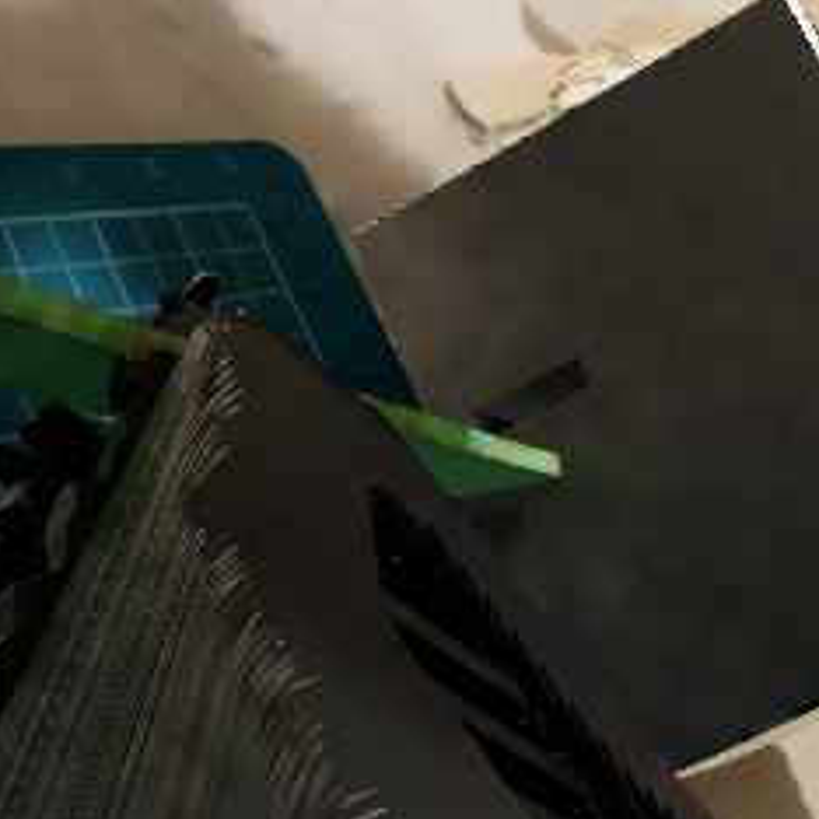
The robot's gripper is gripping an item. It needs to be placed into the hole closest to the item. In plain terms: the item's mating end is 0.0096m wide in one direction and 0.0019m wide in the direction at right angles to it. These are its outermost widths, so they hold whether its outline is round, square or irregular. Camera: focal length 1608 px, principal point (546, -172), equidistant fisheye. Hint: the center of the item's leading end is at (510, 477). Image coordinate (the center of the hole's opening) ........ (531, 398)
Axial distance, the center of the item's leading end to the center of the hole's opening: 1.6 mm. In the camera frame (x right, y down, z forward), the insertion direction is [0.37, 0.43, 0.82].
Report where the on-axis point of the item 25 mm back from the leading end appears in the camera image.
(373, 443)
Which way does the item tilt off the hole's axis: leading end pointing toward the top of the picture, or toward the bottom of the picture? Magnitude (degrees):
down, 1.1°
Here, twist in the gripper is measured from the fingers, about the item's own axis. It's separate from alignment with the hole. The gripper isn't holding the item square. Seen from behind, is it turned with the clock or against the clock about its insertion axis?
It's turned with the clock.
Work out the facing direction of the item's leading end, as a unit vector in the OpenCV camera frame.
[0.35, 0.45, 0.82]
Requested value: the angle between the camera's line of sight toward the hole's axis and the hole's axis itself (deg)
23.1°
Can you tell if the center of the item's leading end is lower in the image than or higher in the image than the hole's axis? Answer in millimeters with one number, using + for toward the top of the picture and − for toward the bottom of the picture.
-6.9
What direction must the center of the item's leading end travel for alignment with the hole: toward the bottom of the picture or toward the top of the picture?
up
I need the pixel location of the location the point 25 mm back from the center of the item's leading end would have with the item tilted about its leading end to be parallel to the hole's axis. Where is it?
(369, 449)
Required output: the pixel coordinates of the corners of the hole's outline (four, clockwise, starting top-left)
(473, 411), (578, 355), (591, 384), (485, 439)
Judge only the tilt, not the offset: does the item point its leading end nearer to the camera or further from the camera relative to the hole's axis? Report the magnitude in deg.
further, 0.4°
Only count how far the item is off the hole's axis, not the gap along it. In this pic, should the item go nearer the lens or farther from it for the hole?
Farther
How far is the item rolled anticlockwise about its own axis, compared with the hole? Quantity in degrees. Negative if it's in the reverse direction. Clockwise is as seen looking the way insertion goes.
-15.0
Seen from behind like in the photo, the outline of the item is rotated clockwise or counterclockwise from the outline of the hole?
clockwise
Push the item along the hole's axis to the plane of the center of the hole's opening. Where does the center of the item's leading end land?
(517, 479)
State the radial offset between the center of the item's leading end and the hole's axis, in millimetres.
7.0 mm
